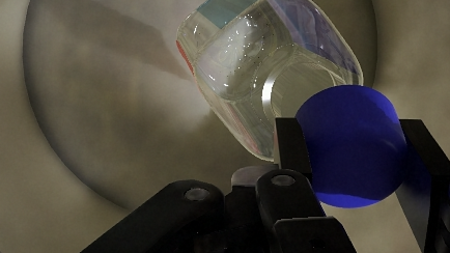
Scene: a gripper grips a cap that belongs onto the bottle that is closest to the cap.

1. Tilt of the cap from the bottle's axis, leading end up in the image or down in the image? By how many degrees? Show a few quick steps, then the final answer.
Leading end at x=344, y=127
20 mm back along its center line: x=355, y=174
If it were straight, that would be at x=371, y=148
The difference has a component of 27.3 px down in the image
At about 3.61 px/mm, that's 27.3 / 3.61 = 7.6 mm
Its rear end leans asin(7.6 / 20) = 22° that way, so its leading end points up in the image
Final answer: up, 22°

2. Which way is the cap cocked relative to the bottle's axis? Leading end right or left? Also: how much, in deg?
right, 9°

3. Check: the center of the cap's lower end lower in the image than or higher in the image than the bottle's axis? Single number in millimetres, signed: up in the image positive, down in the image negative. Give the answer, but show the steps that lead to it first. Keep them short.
Leading end at x=344, y=127, bottle at x=317, y=106
Gap along the axis ≈ 25.7 mm
Pushed straight on, it lands at x=317, y=106
Its miss has a component of 0.3 px up in the image
Scale that way ≈ 2.87 px/mm
Offset = 0.3 / 2.87 = 0.1 mm
Final answer: 0.1
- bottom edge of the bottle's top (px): x=316, y=142
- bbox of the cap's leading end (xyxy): [291, 83, 396, 166]
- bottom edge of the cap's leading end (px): x=339, y=166
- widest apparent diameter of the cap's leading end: 106 px
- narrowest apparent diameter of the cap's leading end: 82 px
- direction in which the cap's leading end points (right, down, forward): [-0.02, -0.53, 0.85]
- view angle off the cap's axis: 40°
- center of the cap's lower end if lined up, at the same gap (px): x=343, y=127
